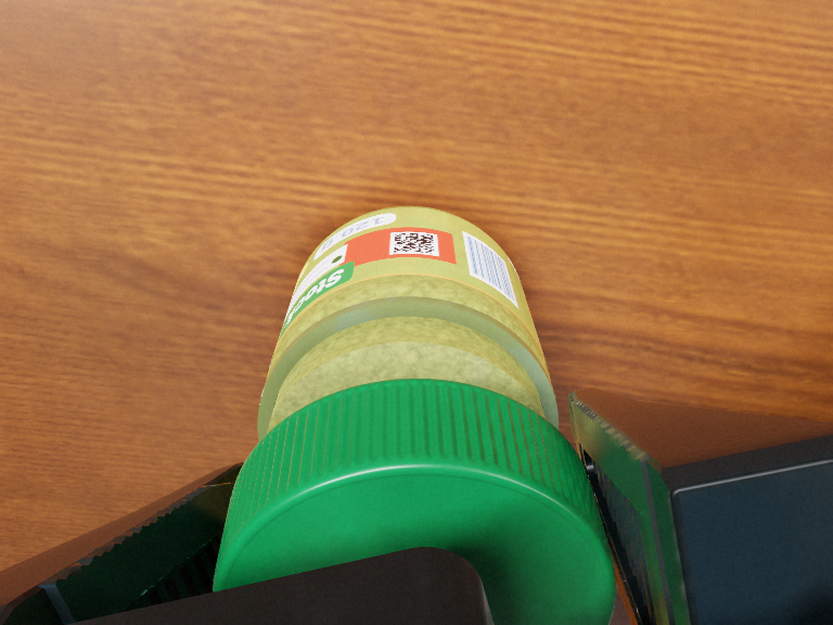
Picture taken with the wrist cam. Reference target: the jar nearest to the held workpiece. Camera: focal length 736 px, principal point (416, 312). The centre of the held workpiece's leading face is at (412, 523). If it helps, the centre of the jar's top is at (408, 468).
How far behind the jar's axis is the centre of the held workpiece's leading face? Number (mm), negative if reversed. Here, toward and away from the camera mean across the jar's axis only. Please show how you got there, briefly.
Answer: Leading end at (412, 523), jar at (408, 468)
Gap along the axis ≈ 15.9 mm
Pushed straight on, it lands at (411, 468)
Its miss has a component of 0.1 px away from the viewer
Scale that way ≈ 3.93 px/mm
Offset = 0.1 / 3.93 = 0.0 mm
Final answer: 0.0
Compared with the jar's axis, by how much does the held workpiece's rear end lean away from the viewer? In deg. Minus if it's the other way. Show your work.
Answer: If it were straight, the held workpiece would be seen about 43° from end-on
It's seen about 46° from end-on
Its rear end leans 46 - 43 = 3° away from the viewer, so its leading end points toward the viewer
Final answer: 3
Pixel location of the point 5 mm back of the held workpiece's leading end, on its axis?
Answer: (413, 545)
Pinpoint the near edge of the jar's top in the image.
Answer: (406, 341)
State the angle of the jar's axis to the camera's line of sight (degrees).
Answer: 39
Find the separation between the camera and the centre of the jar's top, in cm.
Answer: 15.3 cm
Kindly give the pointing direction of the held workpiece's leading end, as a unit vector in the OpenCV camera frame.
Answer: [-0.03, -0.50, 0.86]
